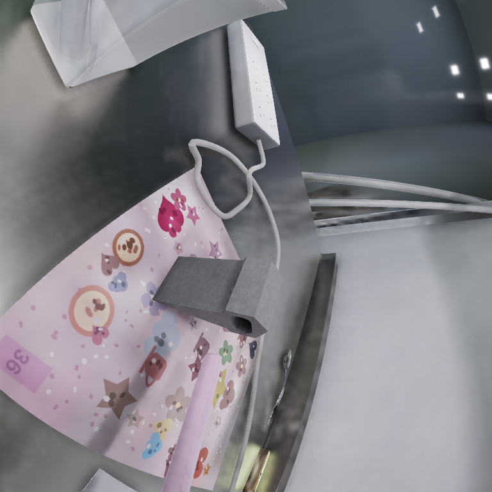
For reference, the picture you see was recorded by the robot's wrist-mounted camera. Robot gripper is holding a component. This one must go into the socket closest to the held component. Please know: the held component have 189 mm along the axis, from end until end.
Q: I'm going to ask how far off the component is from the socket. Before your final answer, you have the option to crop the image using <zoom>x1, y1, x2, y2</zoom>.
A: <zoom>180, 260, 350, 430</zoom>
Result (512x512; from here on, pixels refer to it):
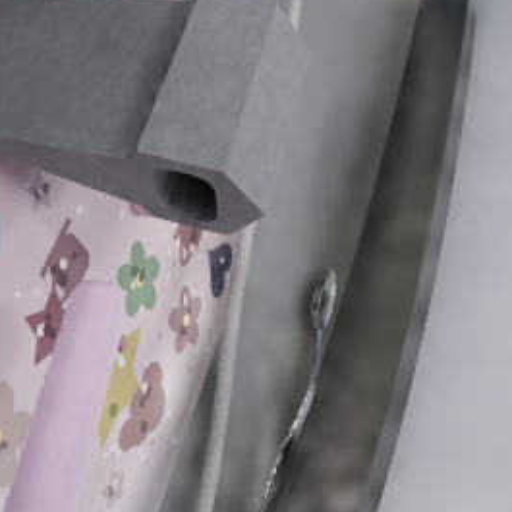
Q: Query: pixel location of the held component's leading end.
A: (101,299)
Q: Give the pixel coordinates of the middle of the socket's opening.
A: (184,196)
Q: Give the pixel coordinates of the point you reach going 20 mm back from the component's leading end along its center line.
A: (72,397)
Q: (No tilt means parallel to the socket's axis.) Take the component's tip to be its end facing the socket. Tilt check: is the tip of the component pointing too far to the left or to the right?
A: left
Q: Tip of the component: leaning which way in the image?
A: Left
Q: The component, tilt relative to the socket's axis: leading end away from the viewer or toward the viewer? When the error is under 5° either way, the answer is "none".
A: Away
